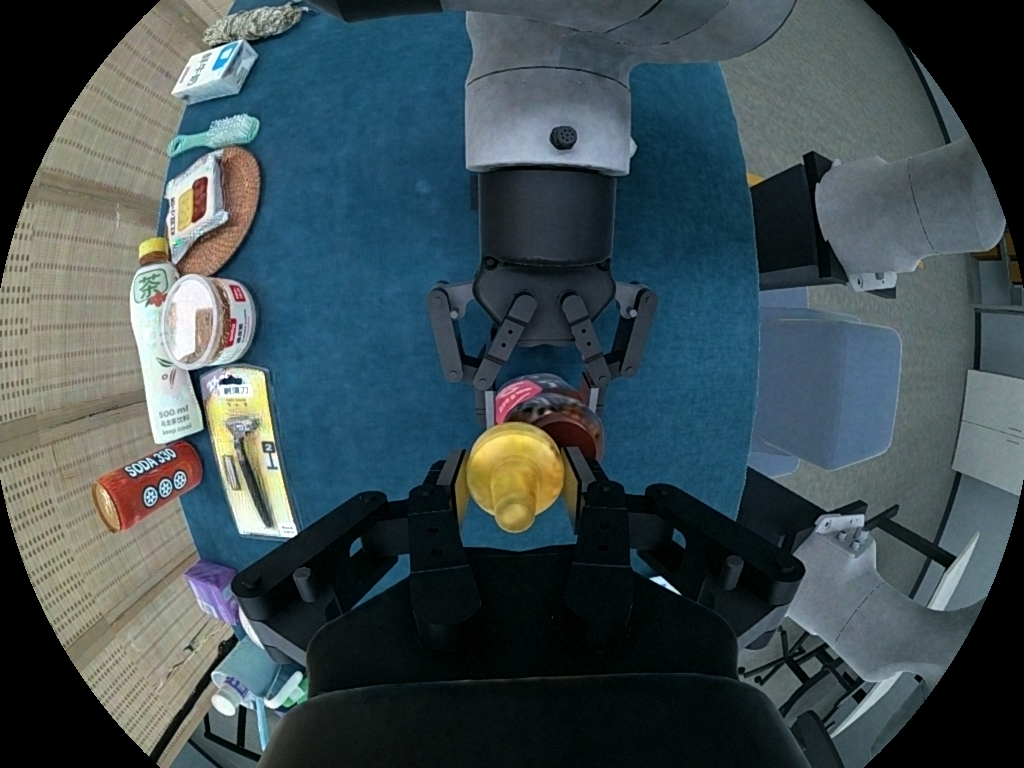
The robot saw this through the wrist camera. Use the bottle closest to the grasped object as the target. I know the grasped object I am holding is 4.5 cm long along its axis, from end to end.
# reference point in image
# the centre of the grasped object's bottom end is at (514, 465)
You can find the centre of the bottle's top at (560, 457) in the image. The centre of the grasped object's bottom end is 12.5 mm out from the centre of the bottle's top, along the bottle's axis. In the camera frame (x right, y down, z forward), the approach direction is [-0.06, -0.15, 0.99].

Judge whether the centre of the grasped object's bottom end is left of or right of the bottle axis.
Left
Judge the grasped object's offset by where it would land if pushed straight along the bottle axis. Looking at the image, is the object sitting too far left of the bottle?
Yes
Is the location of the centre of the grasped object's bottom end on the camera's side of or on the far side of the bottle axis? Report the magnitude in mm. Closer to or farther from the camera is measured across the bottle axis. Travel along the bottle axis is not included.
Camera's side, 9.0 mm
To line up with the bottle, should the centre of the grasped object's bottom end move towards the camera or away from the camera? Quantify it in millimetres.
Away, 9.0 mm
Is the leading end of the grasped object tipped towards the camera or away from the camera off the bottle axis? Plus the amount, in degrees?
Away, 1°
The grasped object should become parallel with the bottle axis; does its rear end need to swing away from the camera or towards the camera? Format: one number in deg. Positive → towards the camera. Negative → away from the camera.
-1
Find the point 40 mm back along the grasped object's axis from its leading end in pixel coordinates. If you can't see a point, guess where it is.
(515, 506)
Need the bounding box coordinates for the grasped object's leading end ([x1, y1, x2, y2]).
[469, 421, 560, 506]
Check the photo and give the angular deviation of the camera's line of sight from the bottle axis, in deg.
23°
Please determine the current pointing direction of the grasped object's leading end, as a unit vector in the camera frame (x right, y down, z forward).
[0.00, -0.14, 0.99]
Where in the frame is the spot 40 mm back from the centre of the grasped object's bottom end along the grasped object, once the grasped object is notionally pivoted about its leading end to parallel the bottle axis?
(522, 506)
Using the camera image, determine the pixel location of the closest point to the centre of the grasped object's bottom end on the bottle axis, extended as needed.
(565, 466)
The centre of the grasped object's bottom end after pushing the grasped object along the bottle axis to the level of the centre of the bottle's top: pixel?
(513, 456)
